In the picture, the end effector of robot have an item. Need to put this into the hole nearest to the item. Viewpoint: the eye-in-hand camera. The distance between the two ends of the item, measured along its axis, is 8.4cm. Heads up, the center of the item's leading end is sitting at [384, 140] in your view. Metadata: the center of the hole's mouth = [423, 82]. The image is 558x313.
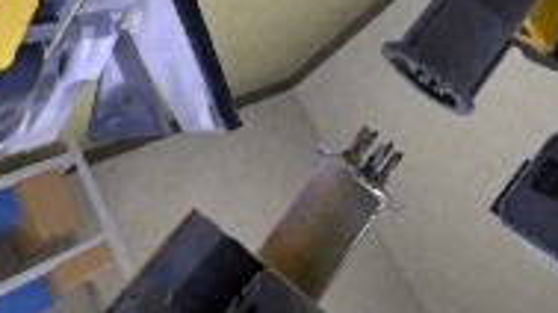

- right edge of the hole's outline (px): [456, 106]
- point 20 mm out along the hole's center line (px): [380, 139]
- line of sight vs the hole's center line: 78 degrees
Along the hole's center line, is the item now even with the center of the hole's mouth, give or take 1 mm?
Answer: no
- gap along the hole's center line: 18.2 mm
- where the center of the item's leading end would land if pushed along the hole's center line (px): [421, 91]
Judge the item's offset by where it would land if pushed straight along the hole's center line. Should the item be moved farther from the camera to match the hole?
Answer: No
